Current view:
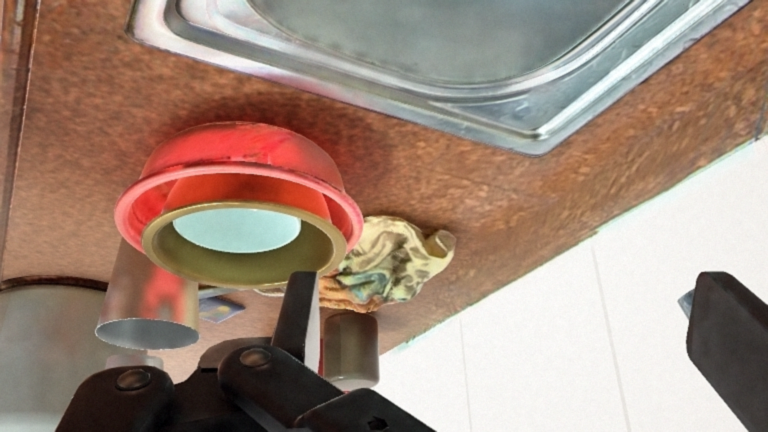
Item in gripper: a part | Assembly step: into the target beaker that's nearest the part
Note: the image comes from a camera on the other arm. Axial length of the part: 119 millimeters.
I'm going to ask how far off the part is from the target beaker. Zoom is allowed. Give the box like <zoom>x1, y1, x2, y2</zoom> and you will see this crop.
<zoom>40, 192, 280, 432</zoom>
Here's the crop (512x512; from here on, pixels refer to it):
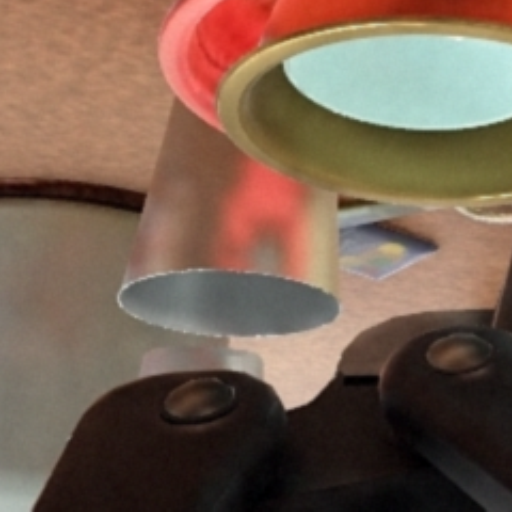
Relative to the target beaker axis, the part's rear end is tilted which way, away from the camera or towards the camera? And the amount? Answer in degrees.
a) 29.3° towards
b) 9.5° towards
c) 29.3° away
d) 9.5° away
d
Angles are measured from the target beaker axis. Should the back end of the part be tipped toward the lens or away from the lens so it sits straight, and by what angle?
Toward the lens, 9.5°
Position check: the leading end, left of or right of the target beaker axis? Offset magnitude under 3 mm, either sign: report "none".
Left
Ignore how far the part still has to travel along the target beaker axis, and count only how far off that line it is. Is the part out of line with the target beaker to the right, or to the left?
left
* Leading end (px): (205, 352)
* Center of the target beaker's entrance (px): (231, 305)
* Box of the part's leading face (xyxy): [147, 345, 261, 358]
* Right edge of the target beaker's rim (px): (339, 312)
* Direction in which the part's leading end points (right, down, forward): [0.00, -0.95, 0.32]
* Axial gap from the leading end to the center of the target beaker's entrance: 26 mm
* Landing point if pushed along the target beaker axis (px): (211, 304)
